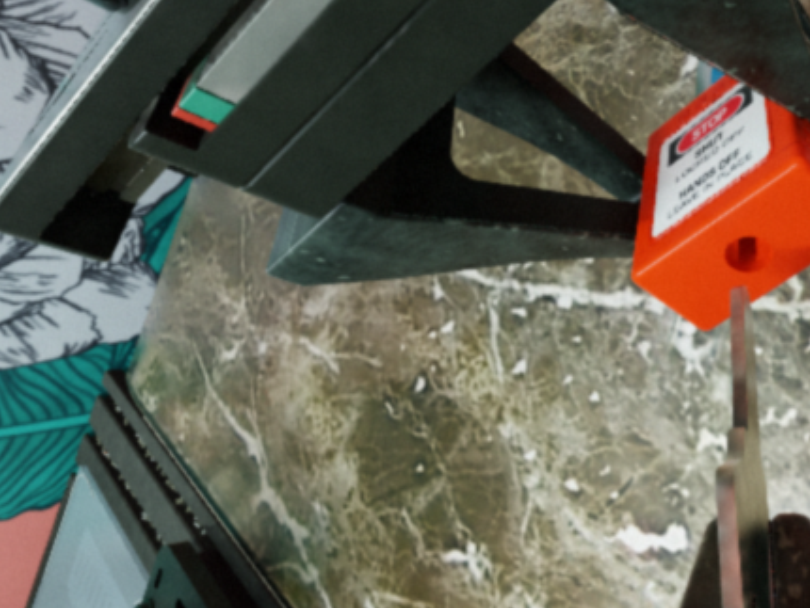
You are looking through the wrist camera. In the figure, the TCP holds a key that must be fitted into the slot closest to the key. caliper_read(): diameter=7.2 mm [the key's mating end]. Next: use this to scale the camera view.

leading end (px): (741, 291)
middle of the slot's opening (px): (748, 254)
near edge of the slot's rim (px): (747, 236)
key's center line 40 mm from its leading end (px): (750, 533)
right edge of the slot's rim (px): (773, 253)
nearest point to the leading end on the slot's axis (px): (751, 290)
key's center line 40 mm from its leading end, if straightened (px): (752, 533)
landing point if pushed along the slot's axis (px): (739, 254)
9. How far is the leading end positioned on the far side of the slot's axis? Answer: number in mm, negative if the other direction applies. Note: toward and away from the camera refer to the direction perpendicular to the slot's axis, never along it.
-0.1
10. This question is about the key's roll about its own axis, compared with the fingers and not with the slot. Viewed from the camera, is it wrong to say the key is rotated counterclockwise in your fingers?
No
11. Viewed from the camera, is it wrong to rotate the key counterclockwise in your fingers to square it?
Yes
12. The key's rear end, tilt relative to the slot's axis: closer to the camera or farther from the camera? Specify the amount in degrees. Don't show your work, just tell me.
0°
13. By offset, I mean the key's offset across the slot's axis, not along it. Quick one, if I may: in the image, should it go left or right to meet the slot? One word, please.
right
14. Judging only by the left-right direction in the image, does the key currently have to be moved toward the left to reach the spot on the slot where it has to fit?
No
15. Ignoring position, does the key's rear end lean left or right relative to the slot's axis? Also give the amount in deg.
0°
